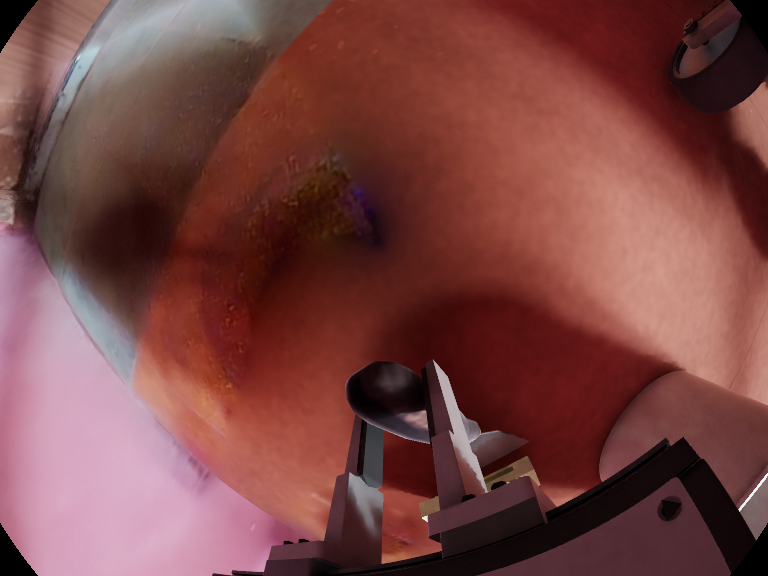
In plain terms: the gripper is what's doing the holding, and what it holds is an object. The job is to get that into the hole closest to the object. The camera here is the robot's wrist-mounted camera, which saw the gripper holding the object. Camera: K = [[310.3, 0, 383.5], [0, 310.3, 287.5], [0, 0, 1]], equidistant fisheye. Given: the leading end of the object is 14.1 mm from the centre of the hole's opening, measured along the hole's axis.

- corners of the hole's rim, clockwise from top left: (458, 490), (512, 465), (514, 469), (460, 494)
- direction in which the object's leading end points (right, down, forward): [0.59, 0.57, 0.58]

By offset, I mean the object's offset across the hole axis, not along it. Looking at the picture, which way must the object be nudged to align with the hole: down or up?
Down

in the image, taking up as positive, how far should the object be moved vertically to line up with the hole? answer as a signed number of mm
-10.9 mm
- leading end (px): (504, 455)
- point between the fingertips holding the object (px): (401, 391)
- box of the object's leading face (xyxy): [479, 440, 528, 468]

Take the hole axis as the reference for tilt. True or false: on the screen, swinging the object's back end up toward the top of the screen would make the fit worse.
False

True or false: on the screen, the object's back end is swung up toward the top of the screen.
False
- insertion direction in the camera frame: [0.50, 0.79, 0.36]

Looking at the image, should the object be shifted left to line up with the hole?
Yes

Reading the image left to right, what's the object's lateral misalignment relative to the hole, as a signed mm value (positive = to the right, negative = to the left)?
+23.3 mm
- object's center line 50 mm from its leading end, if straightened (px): (488, 427)

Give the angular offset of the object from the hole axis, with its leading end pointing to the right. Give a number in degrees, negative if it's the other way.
+8

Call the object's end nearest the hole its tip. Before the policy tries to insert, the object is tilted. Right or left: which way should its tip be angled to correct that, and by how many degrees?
Left, 8 degrees
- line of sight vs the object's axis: 18°
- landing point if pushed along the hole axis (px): (507, 461)

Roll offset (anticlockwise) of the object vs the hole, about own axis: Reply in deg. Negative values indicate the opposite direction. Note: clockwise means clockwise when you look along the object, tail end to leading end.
-1
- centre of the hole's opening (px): (486, 480)
